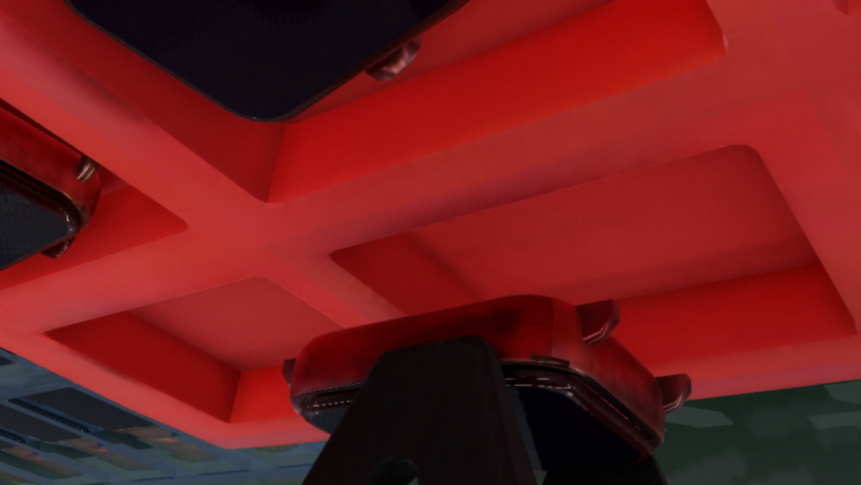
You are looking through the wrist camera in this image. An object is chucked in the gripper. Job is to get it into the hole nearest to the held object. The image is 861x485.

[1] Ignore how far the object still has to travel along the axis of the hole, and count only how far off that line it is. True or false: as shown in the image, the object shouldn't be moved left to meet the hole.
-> True
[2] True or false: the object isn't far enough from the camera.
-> True
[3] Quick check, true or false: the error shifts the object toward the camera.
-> True
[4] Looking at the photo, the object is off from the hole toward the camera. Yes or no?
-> Yes
